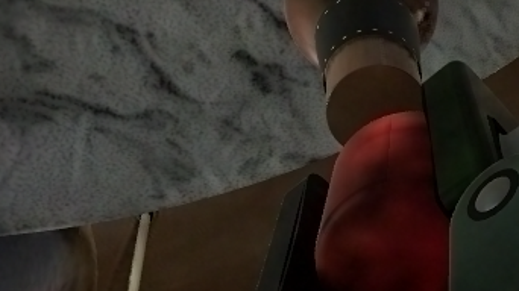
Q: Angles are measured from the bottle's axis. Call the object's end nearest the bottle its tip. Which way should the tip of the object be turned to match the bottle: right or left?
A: Left
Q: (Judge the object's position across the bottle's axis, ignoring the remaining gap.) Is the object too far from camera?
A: No
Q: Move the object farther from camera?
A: Yes
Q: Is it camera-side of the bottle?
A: Yes.
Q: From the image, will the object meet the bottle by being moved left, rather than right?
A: Yes
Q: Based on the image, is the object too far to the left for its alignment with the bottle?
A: No
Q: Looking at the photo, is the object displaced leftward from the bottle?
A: No
